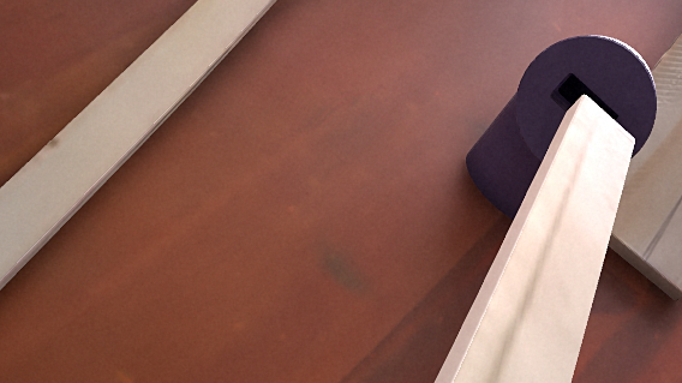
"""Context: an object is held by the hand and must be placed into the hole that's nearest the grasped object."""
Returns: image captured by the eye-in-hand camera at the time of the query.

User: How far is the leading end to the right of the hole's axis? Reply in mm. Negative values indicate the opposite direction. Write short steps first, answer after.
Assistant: Leading end at (600,125), hole at (584,107)
Gap along the axis ≈ 23.2 mm
Pushed straight in, it lands at (605,116)
Its miss has a component of 21.5 px to the right
Scale that way ≈ 4.21 px/mm
Offset = 21.5 / 4.21 = 5.1 mm
Answer: 5.1

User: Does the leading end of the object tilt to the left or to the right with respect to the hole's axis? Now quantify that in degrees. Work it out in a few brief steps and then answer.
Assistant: Leading end at (600,125)
50 mm back along its center line: (568,212)
If it were straight, that would be at (585,154)
The difference has a component of 15.5 px to the left
At about 6.0 px/mm, that's 15.5 / 6.0 = 2.6 mm
Its back end leans asin(2.6 / 50) = 3° that way, so its leading end points to the right
Answer: 3° right

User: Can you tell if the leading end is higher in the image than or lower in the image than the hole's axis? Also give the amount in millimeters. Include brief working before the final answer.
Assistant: Leading end at (600,125), hole at (584,107)
Gap along the axis ≈ 23.2 mm
Pushed straight in, it lands at (605,116)
Its miss has a component of 9.2 px toward the bottom of the picture
Scale that way ≈ 4.16 px/mm
Offset = 9.2 / 4.16 = 2.2 mm
Answer: 2.2 mm lower

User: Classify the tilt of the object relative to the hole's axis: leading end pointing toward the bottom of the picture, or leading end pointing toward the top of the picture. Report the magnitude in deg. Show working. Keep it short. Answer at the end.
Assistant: Leading end at (600,125)
50 mm back along its center line: (568,212)
If it were straight, that would be at (585,154)
The difference has a component of 60.1 px toward the bottom of the picture
At about 5.87 px/mm, that's 60.1 / 5.87 = 10.2 mm
Its back end leans asin(10.2 / 50) = 12° that way, so its leading end points toward the top of the picture
Answer: 12° up
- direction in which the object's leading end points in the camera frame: [0.29, -0.40, 0.87]
